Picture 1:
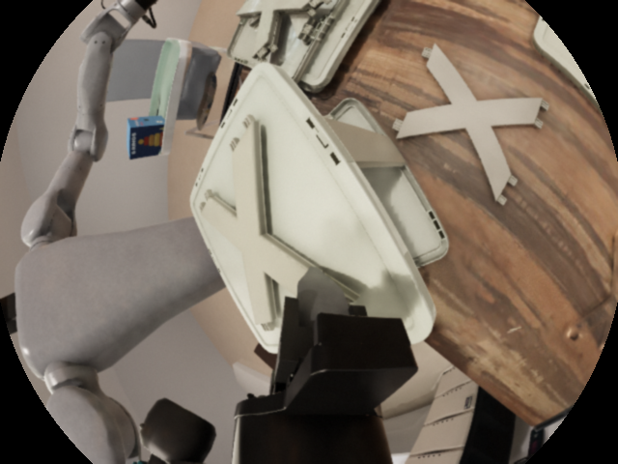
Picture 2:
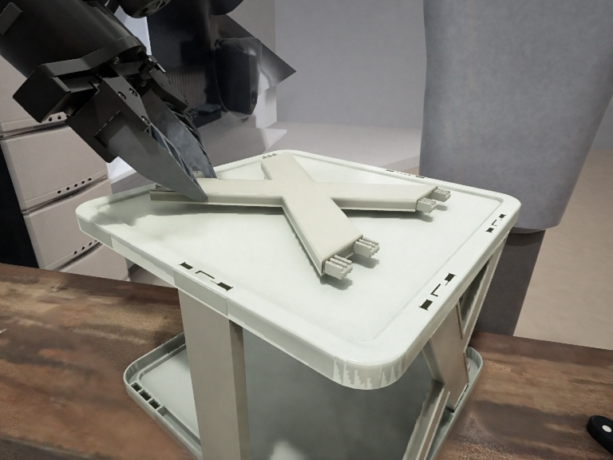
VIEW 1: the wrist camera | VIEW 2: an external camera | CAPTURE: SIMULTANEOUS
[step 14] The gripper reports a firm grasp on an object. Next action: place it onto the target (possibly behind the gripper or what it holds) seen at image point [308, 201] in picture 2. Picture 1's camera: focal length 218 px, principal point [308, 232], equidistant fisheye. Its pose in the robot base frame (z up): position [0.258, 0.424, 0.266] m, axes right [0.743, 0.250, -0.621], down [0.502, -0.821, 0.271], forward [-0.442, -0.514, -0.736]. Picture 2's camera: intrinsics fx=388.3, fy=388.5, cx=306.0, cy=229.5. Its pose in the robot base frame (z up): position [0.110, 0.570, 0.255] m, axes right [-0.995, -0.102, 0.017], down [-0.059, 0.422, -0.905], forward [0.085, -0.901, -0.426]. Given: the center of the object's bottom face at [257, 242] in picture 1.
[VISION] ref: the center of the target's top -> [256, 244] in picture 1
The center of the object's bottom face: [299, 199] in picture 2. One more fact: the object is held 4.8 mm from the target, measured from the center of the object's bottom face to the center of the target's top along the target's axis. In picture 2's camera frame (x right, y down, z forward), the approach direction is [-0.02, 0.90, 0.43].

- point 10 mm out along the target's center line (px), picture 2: [308, 189]
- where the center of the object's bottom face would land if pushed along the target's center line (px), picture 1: [261, 240]
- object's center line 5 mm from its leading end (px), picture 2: [299, 192]
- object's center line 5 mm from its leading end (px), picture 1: [253, 243]
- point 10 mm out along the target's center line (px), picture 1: [248, 247]
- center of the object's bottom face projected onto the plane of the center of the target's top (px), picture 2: [299, 205]
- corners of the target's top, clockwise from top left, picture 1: [261, 53], [441, 339], [266, 353], [187, 201]

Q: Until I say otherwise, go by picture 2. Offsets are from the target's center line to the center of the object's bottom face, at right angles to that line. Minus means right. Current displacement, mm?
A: 6.6 mm

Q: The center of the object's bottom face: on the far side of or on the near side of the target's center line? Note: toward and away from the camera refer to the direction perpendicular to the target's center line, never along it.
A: near side

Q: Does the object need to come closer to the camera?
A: No.
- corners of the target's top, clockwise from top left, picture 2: [63, 206], [285, 147], [527, 197], [382, 380]
